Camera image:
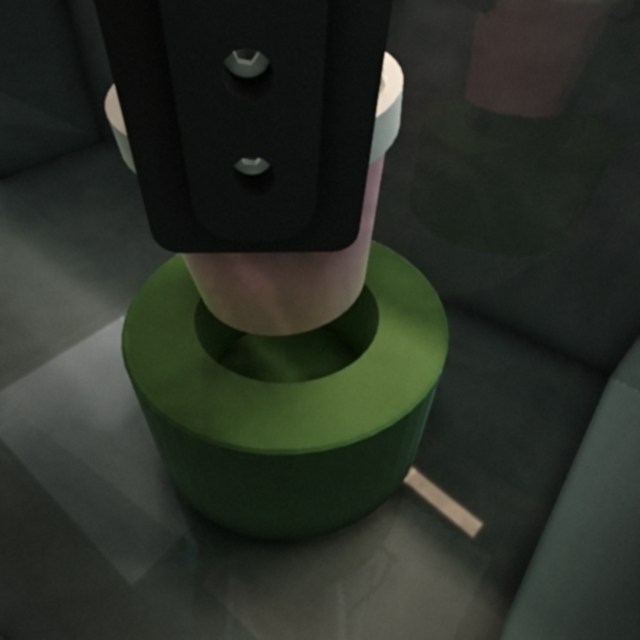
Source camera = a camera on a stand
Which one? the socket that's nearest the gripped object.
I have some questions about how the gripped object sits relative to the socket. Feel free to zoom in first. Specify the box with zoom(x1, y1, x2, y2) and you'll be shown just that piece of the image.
zoom(100, 120, 410, 430)
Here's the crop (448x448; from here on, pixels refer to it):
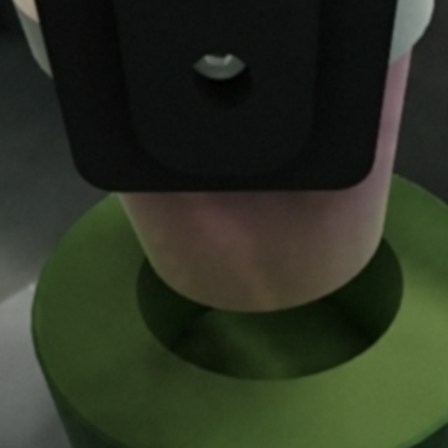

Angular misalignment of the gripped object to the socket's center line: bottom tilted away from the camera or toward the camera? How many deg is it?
Away, 4°

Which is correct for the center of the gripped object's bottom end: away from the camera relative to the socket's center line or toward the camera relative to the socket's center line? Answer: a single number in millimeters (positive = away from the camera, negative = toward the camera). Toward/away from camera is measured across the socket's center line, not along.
+4.7

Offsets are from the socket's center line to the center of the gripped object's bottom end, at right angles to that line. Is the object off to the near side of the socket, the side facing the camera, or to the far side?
far

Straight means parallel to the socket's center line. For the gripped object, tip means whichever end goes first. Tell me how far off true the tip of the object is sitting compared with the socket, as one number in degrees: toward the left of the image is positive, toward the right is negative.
-4°

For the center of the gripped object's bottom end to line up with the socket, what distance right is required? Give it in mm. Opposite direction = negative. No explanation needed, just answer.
+1.0

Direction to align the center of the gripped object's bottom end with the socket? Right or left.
Right
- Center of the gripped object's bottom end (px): x=263, y=221
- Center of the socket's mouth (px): x=271, y=275
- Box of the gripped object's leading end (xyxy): [144, 148, 383, 312]
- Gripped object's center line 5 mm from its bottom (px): x=260, y=200
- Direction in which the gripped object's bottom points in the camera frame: [0.05, 0.67, 0.74]
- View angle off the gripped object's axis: 48°
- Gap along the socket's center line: 9.5 mm
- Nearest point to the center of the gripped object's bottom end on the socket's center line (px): x=270, y=237
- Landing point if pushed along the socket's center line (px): x=265, y=259
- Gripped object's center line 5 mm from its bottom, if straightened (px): x=263, y=199
